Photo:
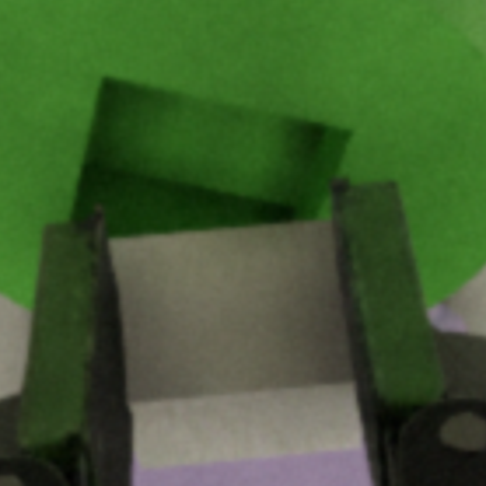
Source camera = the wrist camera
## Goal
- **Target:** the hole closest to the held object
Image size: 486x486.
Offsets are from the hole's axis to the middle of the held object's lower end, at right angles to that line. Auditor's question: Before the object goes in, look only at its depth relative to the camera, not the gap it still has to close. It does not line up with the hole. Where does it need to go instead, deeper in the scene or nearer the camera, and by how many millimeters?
Nearer the camera, 1.7 mm
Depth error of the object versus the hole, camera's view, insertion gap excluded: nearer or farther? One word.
farther
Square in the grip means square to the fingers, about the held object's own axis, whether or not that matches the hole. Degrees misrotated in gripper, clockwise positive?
+3°
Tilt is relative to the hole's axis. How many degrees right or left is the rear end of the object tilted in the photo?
9° right.
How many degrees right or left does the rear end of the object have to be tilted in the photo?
9° left.
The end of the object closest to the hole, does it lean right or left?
It leans left.
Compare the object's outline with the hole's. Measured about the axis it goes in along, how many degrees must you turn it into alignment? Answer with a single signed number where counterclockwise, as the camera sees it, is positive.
-16 degrees
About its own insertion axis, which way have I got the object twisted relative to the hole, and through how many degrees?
Counterclockwise, through 16 degrees.
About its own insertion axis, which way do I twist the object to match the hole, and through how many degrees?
Clockwise, through 16 degrees.
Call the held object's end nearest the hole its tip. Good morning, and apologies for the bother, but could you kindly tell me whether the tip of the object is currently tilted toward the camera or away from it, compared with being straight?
Toward
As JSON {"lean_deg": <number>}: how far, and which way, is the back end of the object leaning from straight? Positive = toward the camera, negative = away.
{"lean_deg": -13}
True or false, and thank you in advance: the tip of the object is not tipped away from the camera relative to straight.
True
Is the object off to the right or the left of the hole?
It's off to the right.
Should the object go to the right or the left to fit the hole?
It should go to the left.
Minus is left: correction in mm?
-4.2 mm
